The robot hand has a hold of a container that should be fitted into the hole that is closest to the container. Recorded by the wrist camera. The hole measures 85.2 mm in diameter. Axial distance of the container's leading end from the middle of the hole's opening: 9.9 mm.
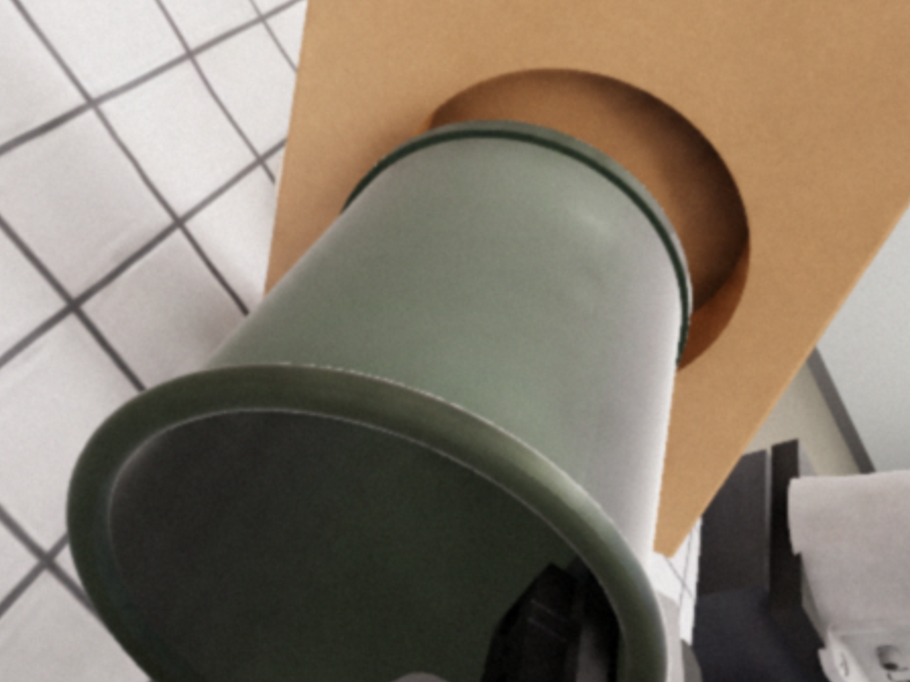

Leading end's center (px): (509, 293)
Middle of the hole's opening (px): (561, 250)
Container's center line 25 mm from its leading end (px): (481, 353)
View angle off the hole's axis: 31 degrees
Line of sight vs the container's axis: 34 degrees
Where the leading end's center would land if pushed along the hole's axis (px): (519, 271)
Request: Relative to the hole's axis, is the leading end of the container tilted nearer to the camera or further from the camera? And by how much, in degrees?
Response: 1 degree further
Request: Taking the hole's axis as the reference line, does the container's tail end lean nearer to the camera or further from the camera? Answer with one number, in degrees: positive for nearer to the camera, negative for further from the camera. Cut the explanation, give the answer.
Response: 1
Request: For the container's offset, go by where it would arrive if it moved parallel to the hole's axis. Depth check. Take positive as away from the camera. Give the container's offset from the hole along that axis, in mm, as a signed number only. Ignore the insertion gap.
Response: +10.1
